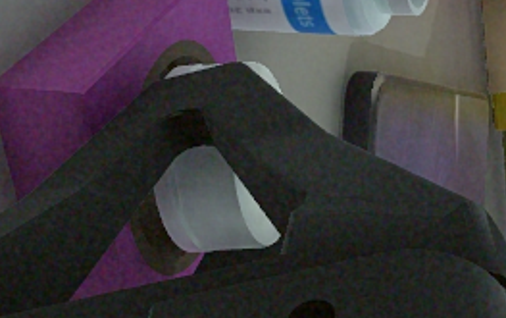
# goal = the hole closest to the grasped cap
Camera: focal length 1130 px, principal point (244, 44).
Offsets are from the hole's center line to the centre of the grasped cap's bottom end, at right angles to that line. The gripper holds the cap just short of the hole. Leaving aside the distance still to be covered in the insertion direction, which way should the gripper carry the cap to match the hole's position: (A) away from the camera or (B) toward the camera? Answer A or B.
A

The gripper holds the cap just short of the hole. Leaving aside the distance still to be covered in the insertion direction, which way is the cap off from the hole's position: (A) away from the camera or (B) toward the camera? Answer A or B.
B

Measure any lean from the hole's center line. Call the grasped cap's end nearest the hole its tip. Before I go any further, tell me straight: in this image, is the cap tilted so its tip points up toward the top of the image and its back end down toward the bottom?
No

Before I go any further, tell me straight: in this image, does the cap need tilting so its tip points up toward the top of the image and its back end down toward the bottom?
Yes

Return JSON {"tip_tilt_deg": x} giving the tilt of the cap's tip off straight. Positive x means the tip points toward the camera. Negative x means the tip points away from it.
{"tip_tilt_deg": 2}

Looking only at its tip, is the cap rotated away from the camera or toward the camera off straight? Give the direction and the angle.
Toward the camera, 2°

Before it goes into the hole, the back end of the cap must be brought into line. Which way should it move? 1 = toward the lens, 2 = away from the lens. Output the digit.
1
